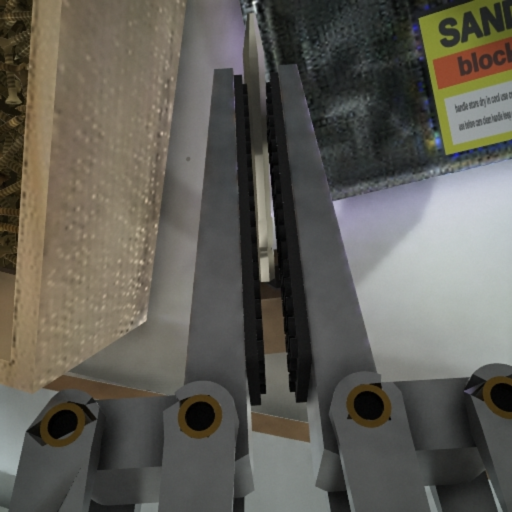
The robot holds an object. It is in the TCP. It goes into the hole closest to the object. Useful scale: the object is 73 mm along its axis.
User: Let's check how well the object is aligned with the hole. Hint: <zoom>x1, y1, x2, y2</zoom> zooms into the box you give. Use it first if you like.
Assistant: <zoom>190, 160, 330, 300</zoom>
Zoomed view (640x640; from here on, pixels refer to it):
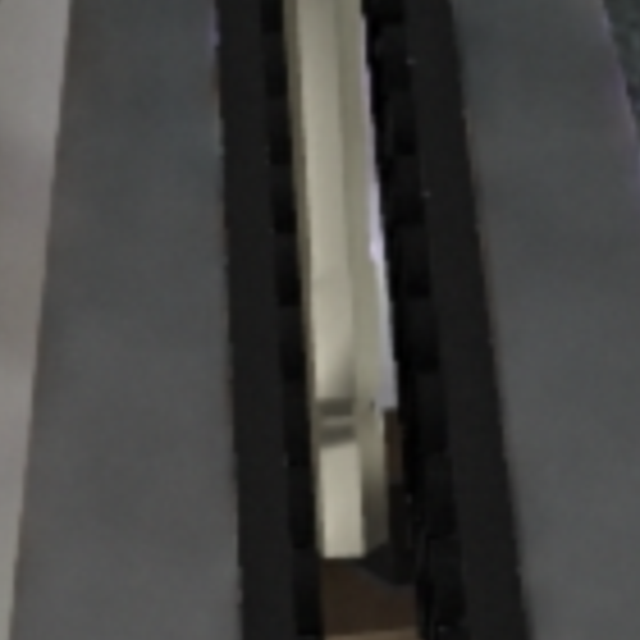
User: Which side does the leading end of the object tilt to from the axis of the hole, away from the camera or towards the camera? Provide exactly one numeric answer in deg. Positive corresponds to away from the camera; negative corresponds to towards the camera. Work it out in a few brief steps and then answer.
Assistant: If it were straight, the object would be seen about 44° from end-on
It's seen about 57° from end-on
Its rear end leans 57 - 44 = 13° away from the camera, so its leading end points towards the camera
Answer: -13
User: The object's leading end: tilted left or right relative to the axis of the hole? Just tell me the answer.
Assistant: Left
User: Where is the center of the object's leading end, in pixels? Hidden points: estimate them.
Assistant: (342, 531)
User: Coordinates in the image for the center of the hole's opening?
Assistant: (417, 531)
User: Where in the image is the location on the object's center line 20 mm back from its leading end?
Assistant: (328, 260)
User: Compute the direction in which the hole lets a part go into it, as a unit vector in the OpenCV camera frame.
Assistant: [0.12, 0.71, 0.70]
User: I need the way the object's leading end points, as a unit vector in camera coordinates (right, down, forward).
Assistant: [0.05, 0.86, 0.51]
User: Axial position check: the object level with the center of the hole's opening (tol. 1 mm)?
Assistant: Yes
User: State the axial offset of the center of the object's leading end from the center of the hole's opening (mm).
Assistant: 0.8
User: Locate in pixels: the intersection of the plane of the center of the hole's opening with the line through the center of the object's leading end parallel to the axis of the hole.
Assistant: (344, 540)
